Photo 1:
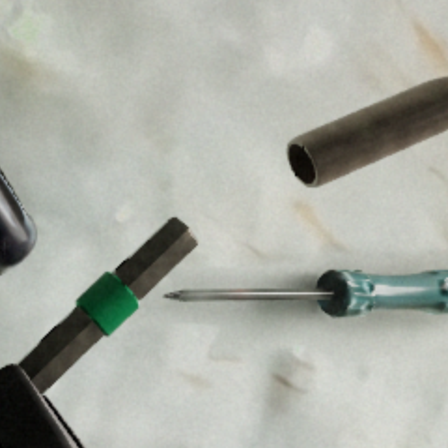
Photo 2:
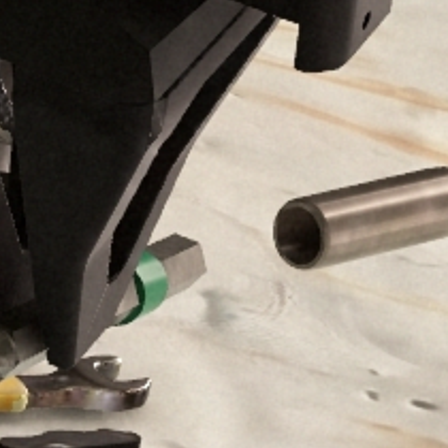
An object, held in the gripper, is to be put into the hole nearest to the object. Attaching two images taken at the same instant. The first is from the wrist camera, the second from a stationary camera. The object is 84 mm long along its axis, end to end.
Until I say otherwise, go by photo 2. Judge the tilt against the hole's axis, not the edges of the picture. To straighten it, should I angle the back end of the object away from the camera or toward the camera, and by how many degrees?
Away from the camera, 19 degrees
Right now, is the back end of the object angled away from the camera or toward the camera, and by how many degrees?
Toward the camera, 19 degrees
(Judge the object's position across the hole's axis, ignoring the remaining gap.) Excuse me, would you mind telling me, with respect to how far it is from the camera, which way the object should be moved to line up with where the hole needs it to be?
Farther from the camera
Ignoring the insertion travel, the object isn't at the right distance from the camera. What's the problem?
It's too close to the camera.
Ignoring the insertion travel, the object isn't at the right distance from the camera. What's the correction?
Move it farther from the camera.
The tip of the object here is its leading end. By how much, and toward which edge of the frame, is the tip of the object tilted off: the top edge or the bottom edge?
5° toward the top edge
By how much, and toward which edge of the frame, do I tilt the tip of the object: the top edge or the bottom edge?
5° toward the bottom edge
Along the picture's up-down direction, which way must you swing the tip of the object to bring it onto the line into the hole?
Downward
